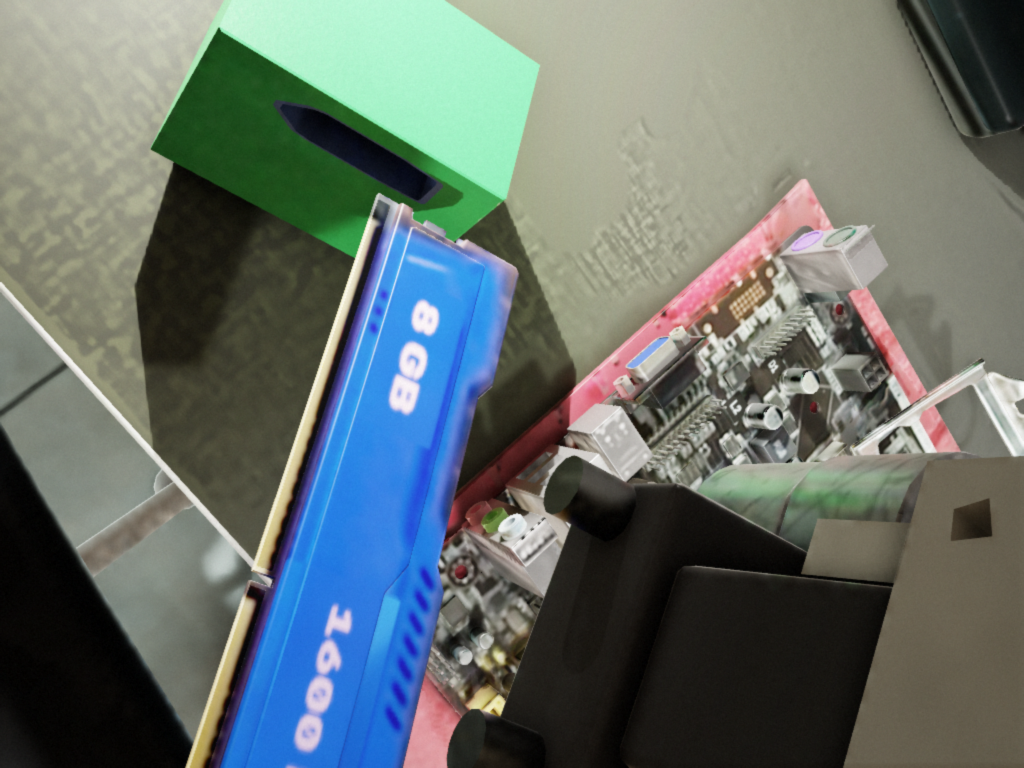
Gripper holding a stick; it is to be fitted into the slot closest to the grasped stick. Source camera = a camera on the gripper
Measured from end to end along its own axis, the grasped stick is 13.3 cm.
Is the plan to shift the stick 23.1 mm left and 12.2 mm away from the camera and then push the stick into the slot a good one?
Yes. It's already straight, so go ahead.

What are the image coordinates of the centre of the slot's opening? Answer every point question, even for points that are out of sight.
(357, 150)

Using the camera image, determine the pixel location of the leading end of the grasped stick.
(447, 234)

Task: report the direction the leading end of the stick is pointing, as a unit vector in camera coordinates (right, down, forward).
[0.19, -0.86, 0.48]

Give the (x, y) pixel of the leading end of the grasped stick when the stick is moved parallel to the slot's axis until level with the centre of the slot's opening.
(470, 151)

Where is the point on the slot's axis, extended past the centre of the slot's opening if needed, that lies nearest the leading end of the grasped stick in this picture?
(329, 230)
